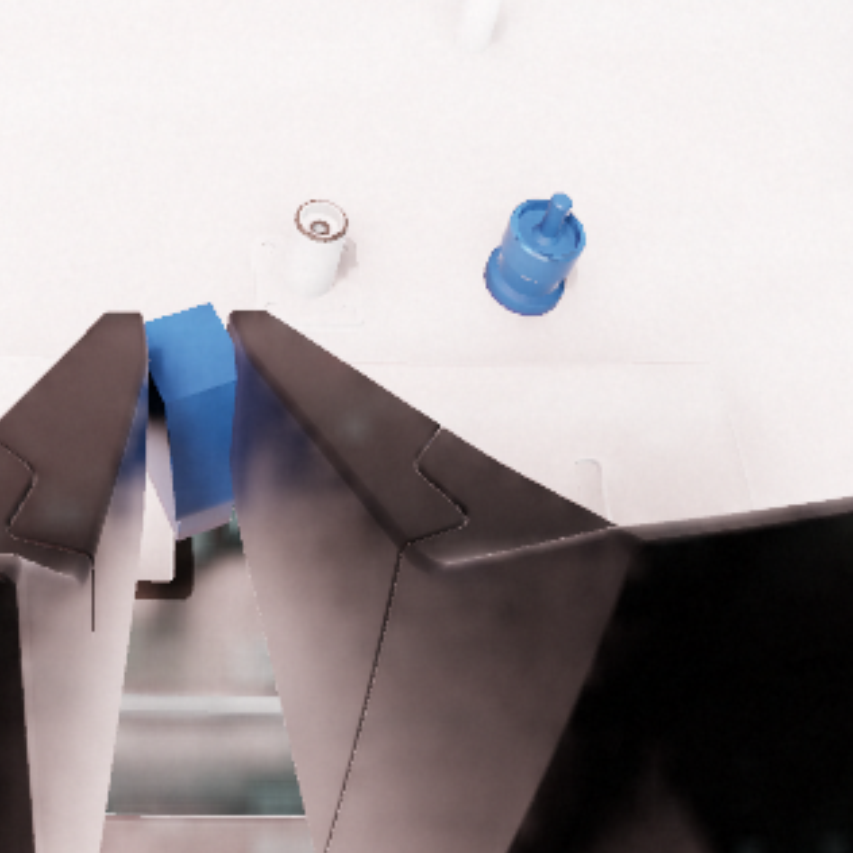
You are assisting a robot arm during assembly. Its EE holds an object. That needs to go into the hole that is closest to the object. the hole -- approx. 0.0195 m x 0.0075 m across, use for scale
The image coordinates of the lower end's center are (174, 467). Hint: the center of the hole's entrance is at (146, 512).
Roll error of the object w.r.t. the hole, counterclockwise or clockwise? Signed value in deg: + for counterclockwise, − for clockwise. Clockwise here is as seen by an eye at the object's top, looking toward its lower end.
+22.9
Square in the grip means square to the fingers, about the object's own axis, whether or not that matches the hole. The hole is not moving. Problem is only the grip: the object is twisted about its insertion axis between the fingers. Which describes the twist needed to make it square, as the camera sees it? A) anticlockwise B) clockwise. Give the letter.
B
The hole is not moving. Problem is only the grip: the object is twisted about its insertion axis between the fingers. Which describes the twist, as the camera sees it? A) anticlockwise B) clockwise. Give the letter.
A
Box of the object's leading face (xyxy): [121, 398, 229, 541]
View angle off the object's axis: 27.1 degrees
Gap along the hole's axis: 14.7 mm
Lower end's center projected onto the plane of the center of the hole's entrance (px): (168, 515)
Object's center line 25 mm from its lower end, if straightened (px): (186, 357)
